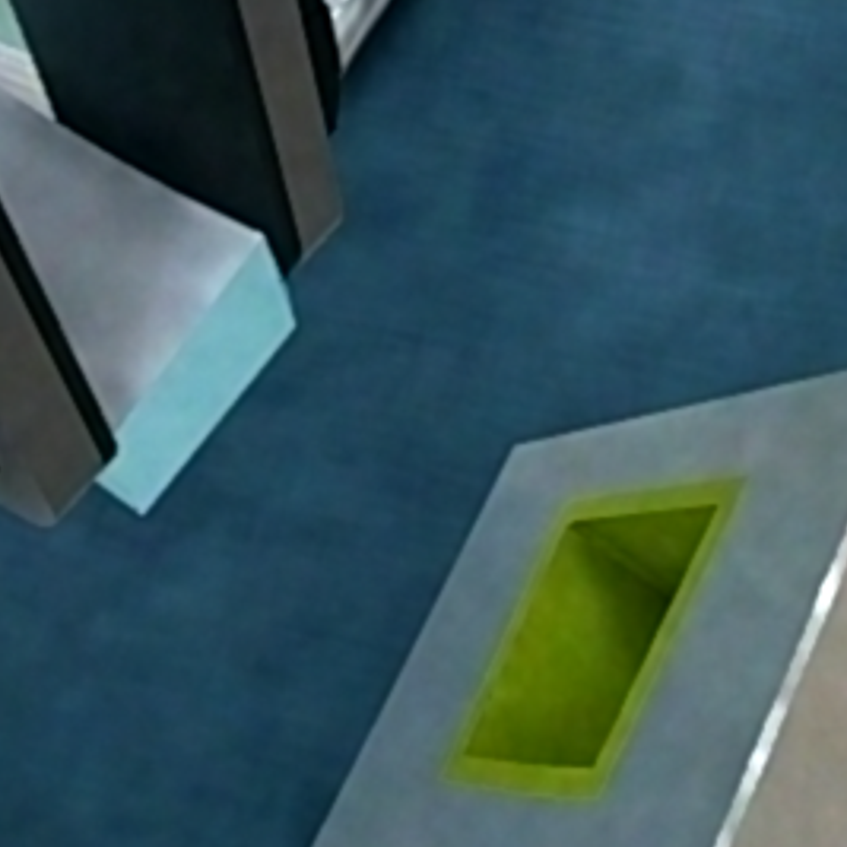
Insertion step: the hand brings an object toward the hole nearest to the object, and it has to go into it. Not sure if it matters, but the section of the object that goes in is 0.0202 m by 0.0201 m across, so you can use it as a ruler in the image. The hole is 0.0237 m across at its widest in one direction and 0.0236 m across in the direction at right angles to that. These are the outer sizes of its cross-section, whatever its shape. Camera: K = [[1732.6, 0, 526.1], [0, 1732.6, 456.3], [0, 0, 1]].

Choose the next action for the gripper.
Tilt the object's back end 2° toward the bottom of the picture and 23° toward the viewer, pivoting on its leading end. Roll it 10° anticlockwise, as seen from its back end. Then guide it straight in.
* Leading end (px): (211, 394)
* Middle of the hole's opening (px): (580, 634)
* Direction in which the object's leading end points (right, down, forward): [0.81, 0.58, -0.03]
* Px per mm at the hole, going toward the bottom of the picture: 12.2
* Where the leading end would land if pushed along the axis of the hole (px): (578, 634)
